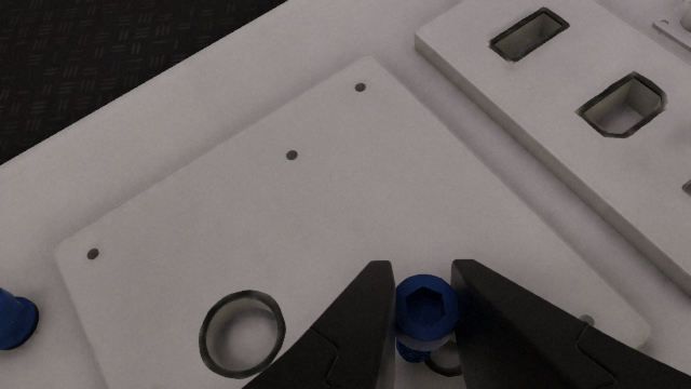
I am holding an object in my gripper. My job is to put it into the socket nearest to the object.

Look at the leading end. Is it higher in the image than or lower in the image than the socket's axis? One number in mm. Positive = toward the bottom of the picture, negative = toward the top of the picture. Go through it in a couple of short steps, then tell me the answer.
Leading end at (413, 344), socket at (447, 348)
Gap along the axis ≈ 2.3 mm
Pushed straight in, it lands at (414, 347)
Its miss has a component of 1.9 px toward the top of the picture
Scale that way ≈ 4.39 px/mm
Offset = 1.9 / 4.39 = 0.4 mm
So: -0.4

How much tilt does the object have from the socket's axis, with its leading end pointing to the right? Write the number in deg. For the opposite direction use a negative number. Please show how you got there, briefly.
Leading end at (413, 344)
20 mm back along its center line: (421, 318)
If it were straight, that would be at (410, 317)
The difference has a component of 11.6 px to the right
At about 5.14 px/mm, that's 11.6 / 5.14 = 2.3 mm
Its tail end leans asin(2.3 / 20) = 7° that way, so its leading end points to the left
So: -7
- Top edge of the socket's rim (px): (445, 328)
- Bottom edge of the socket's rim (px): (449, 368)
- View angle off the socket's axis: 15 deg
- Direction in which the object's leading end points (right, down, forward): [0.03, 0.49, 0.87]
